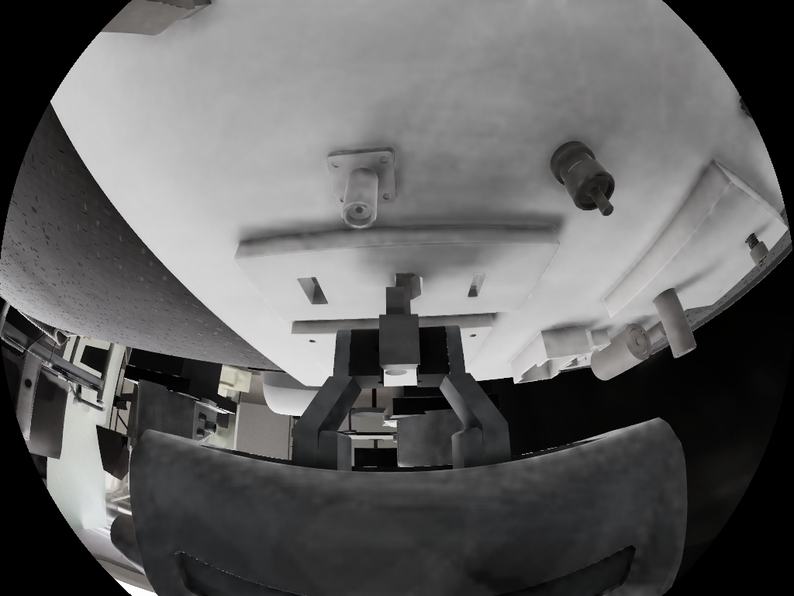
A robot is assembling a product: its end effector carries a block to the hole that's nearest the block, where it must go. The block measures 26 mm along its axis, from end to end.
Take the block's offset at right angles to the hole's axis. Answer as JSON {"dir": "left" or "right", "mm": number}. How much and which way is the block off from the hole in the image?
{"dir": "left", "mm": 4.0}
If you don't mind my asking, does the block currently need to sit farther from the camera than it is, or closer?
farther
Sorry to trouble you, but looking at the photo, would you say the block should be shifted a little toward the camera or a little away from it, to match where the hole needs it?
away
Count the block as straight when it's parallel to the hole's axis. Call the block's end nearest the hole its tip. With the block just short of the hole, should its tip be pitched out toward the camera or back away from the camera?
Back away from the camera
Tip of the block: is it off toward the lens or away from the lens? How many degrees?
Toward the lens, 12°
